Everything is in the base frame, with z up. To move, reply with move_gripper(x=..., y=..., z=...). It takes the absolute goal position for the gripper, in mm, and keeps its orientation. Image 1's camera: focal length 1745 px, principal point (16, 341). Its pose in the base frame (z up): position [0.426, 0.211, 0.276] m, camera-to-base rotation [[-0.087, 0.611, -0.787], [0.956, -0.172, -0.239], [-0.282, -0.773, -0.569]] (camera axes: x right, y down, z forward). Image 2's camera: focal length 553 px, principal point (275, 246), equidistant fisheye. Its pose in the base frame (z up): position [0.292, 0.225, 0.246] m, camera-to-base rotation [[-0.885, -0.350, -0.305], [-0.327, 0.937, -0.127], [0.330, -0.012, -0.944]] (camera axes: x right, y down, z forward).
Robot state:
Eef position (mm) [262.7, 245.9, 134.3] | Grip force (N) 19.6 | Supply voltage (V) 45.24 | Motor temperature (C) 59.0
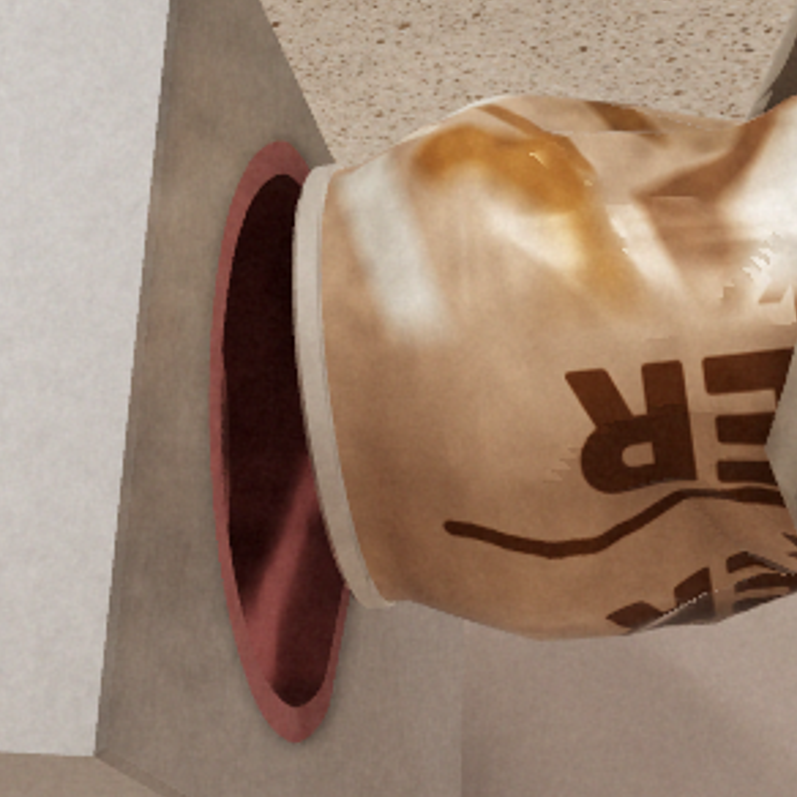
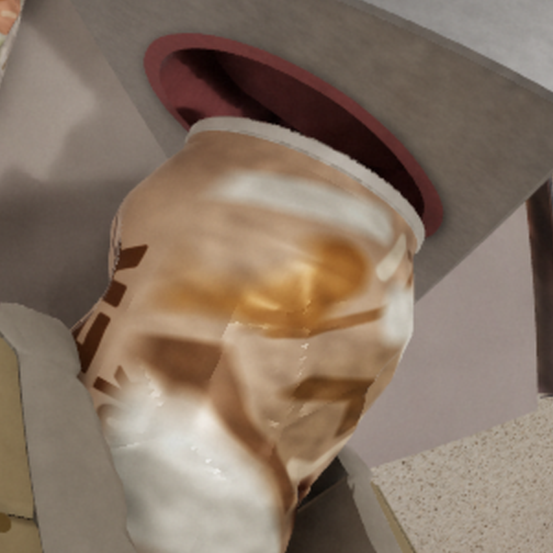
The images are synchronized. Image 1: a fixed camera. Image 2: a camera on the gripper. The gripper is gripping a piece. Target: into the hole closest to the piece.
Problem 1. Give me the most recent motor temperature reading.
59.0 C
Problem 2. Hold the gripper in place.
move_gripper(x=262.7, y=245.9, z=134.3)
